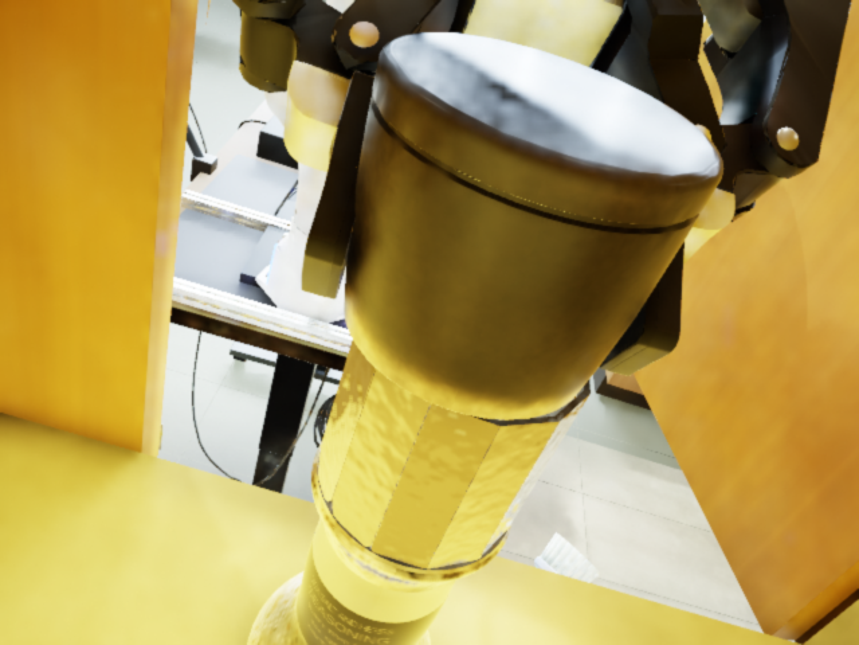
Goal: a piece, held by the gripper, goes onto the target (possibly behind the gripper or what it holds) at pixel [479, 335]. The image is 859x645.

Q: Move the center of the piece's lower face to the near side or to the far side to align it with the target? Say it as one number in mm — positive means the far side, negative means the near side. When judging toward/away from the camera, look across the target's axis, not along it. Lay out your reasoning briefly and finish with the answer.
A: Lower end at (465, 331), target at (479, 335)
Gap along the axis ≈ 0.6 mm
Pushed straight on, it lands at (464, 333)
Its miss has a component of 4.1 px to the near side
Scale that way ≈ 2.79 px/mm
Offset = 4.1 / 2.79 = 1.5 mm
=> 1.5
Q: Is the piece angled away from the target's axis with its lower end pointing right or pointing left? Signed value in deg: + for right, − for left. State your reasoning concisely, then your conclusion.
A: Lower end at (465, 331)
50 mm back along its center line: (557, 96)
If it were straight, that would be at (563, 99)
The difference has a component of 7.0 px left
At about 6.15 px/mm, that's 7.0 / 6.15 = 1.1 mm
Its rear end leans asin(1.1 / 50) = 1° that way, so its lower end points right
=> 1
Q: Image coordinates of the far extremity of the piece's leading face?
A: (491, 274)
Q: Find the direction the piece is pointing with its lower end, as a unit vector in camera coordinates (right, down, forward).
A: [-0.27, 0.77, 0.58]
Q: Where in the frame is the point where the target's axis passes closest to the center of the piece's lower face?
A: (480, 333)
